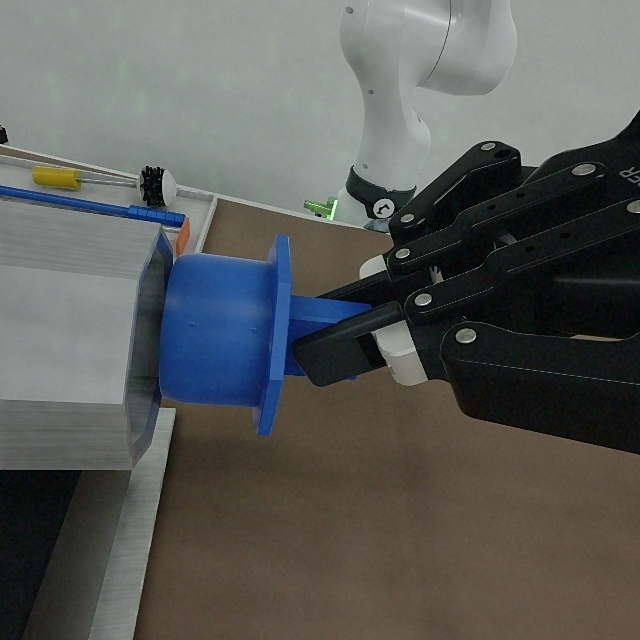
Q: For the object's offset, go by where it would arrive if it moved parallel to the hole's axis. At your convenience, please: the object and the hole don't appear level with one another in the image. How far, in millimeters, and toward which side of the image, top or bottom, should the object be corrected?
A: Toward the bottom, 5.6 mm
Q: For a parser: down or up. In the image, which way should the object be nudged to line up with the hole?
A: down
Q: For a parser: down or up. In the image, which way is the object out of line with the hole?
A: up
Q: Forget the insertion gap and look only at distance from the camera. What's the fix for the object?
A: Move it toward the camera.
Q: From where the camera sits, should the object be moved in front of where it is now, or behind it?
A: in front
